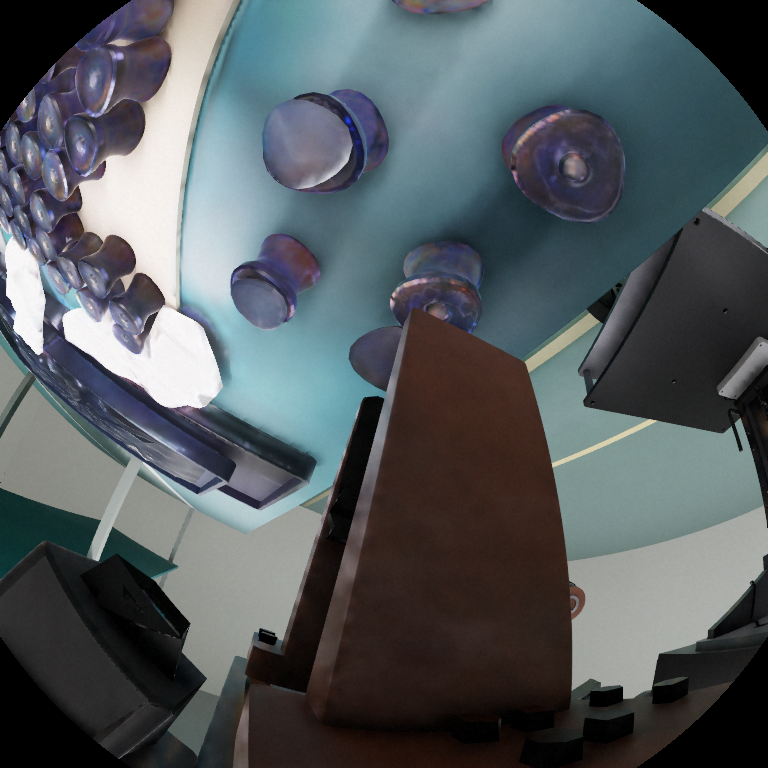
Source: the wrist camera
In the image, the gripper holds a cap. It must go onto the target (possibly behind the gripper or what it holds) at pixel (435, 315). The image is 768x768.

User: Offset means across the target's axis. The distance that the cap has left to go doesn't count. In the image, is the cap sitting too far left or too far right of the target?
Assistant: Left
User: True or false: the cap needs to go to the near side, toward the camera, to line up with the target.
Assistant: True
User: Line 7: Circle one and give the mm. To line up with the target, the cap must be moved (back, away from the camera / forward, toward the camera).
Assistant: Forward, toward the camera, 5 mm
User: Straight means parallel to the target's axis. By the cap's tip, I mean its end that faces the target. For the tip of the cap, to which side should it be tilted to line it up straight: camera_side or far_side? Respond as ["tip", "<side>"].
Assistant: ["tip", "camera_side"]
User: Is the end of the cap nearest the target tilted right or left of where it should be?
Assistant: right
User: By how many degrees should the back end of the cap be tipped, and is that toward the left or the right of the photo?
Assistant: 2°, toward the right.
